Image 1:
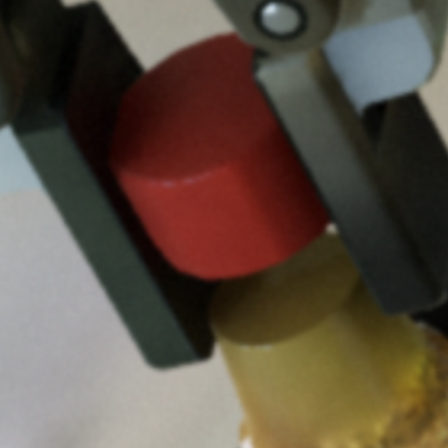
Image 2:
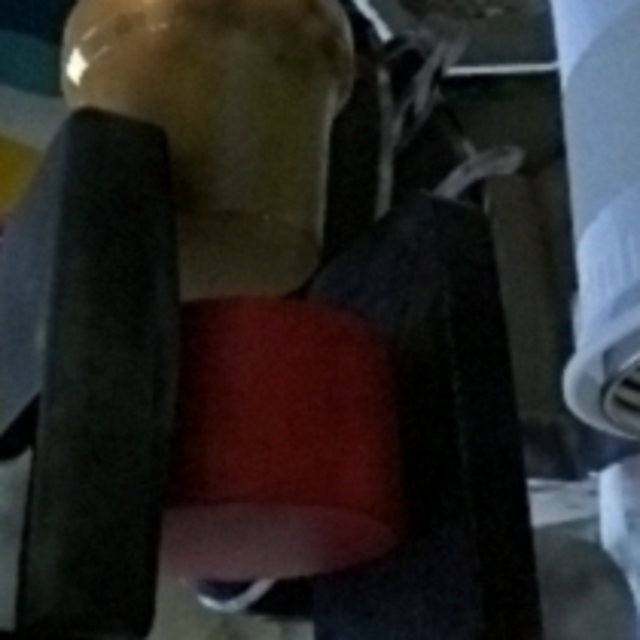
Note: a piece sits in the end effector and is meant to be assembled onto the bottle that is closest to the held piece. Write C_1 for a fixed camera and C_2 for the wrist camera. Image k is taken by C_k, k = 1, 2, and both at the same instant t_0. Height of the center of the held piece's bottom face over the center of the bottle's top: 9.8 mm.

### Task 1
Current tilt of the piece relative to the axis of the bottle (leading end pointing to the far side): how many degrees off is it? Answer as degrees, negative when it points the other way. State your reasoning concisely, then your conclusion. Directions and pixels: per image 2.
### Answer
Leading end at (235, 362)
10 mm back along its center line: (237, 486)
If it were straight, that would be at (238, 487)
The difference has a component of 0.6 px to the near side
At about 3.78 px/mm, that's 0.6 / 3.78 = 0.2 mm
Its tail end leans asin(0.2 / 10) = 1° that way, so its leading end points to the far side
Answer: 1

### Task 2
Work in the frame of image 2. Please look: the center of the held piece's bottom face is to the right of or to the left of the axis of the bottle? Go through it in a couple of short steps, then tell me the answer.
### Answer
Leading end at (235, 362), bottle at (210, 264)
Gap along the axis ≈ 9.8 mm
Pushed straight on, it lands at (233, 249)
Its miss has a component of 22.6 px right
Scale that way ≈ 12.33 px/mm
Offset = 22.6 / 12.33 = 1.8 mm
Answer: Right

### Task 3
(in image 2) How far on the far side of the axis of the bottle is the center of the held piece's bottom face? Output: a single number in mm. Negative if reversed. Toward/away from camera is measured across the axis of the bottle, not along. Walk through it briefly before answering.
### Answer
Image 2: leading end at (235, 362), bottle at (210, 264)
Image 1: leading end at (258, 202), bottle at (285, 287)
Let g be the gap along the axis, d the offset away from image 2's camera, and s the offset to the right in image 2
s ≈ 1.8 mm
In image 2 it looks 7.5 mm out along the axis: 0.89 g + 0.45 d = 7.5
In image 1 it looks 9.4 mm out along the axis: 0.81 g - 0.59 d - 0.02 s = 9.4
Solving: g = 9.7 mm, d = -2.6 mm
Answer: -2.6
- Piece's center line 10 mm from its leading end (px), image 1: (221, 135)
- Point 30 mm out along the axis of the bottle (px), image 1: (174, 86)
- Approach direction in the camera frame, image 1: [0.38, 0.69, 0.61]
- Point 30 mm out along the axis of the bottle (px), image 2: (215, 630)
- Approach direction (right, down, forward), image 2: [-0.02, -0.86, 0.51]
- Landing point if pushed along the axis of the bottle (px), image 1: (293, 267)
